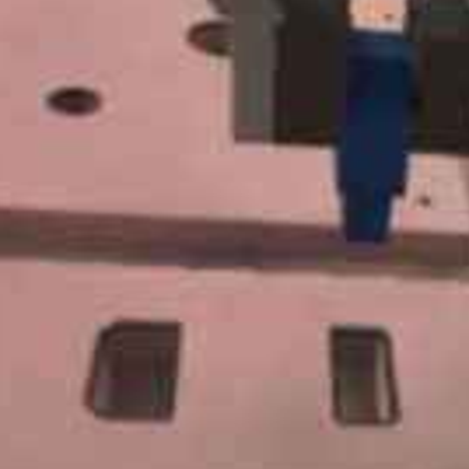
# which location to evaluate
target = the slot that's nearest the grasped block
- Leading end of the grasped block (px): x=360, y=209
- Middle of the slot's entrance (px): x=362, y=373
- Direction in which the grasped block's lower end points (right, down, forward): [-0.13, 0.77, 0.63]
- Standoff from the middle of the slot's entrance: 3.02 cm
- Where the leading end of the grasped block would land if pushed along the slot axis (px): x=341, y=348
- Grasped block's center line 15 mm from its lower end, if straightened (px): x=372, y=122
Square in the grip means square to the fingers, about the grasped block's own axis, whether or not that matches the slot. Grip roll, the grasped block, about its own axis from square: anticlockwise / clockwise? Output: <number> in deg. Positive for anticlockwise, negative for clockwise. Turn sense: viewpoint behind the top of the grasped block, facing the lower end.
+0.9
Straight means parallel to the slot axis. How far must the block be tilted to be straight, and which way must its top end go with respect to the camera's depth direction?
4.2 degrees, top end toward the camera
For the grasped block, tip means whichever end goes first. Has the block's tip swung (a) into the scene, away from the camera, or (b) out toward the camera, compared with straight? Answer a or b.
b
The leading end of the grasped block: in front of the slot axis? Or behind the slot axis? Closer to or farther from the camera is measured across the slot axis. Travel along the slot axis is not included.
Behind
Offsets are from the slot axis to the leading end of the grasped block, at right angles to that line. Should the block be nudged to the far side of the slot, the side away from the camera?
No
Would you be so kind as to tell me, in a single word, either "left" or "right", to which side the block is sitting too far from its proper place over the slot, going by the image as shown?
left
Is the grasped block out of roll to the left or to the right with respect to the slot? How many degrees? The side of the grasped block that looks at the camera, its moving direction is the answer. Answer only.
0.2° left
